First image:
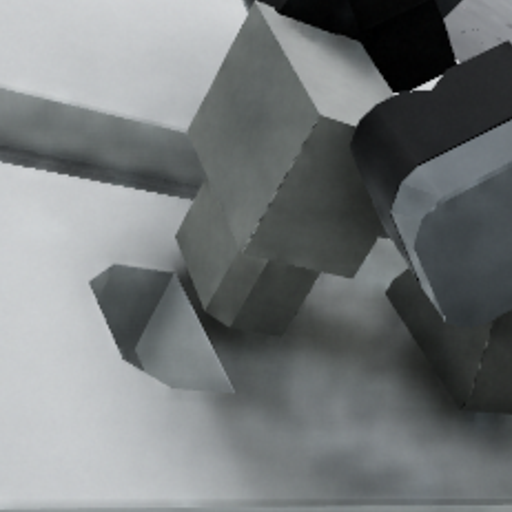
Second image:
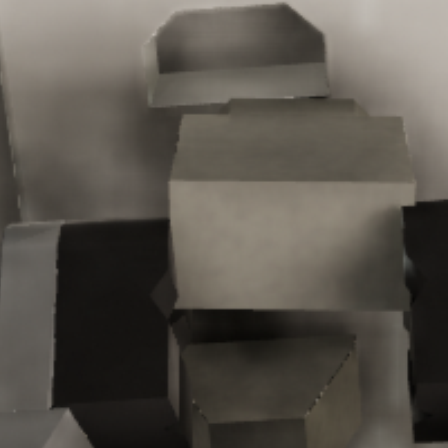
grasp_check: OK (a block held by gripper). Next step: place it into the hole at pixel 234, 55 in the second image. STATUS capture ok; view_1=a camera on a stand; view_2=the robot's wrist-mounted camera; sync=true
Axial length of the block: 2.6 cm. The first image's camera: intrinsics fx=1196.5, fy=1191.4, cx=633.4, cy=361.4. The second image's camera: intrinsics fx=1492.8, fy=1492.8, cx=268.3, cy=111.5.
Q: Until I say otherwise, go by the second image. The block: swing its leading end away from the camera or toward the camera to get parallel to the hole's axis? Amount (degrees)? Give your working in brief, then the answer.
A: If it were straight, the block would be seen about 21° from end-on
It's seen about 21° from end-on
Its back end leans 21 - 21 = 0°
Answer: 0°
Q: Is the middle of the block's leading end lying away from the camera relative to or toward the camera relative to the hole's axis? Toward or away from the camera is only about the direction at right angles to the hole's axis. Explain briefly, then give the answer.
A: The second image: leading end at [292, 135], hole at [234, 55]
The first image: leading end at [225, 280], hole at [156, 324]
Let g be the gap along the axis, d the offset away from the second image's camera, and s the offset to the right in the second image
s ≈ 6.3 mm
In the second image it looks 7.5 mm out along the axis: 0.3 g + 0.95 d - 0.06 s = 7.5
In the first image it looks 7.2 mm out along the axis: 0.84 g + 0.23 d + 0.5 s = 7.2
Solving: g = 2.8 mm, d = 7.4 mm
Answer: away
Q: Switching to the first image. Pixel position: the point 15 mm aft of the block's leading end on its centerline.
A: [289, 167]
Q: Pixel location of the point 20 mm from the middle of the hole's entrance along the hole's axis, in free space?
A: [241, 162]
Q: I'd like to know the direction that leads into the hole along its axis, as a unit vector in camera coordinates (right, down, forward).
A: [-0.55, 0.74, 0.40]
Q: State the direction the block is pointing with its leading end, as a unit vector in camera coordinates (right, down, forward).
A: [-0.56, 0.73, 0.39]
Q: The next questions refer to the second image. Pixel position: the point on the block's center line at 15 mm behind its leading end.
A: [291, 194]
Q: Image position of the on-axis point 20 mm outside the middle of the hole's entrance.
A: [226, 121]
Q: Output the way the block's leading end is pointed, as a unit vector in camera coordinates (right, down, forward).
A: [0.02, -0.35, 0.94]
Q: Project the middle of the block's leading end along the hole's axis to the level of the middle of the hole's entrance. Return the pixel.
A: [292, 126]
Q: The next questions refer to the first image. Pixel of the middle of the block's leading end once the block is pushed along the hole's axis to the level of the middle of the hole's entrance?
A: [214, 300]
